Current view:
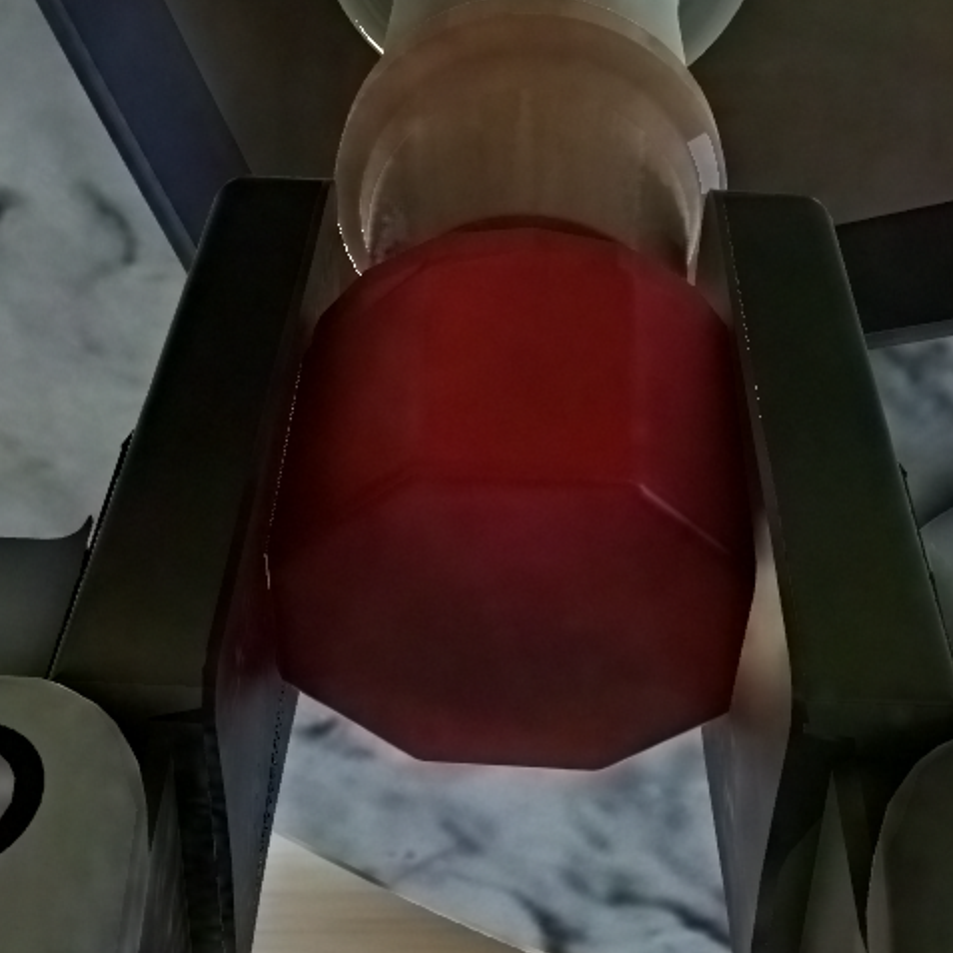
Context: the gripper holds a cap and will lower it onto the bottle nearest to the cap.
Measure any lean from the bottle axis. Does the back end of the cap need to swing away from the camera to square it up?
No
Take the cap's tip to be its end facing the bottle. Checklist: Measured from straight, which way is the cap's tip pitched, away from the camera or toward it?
The tip is pitched 13.1° toward the camera.
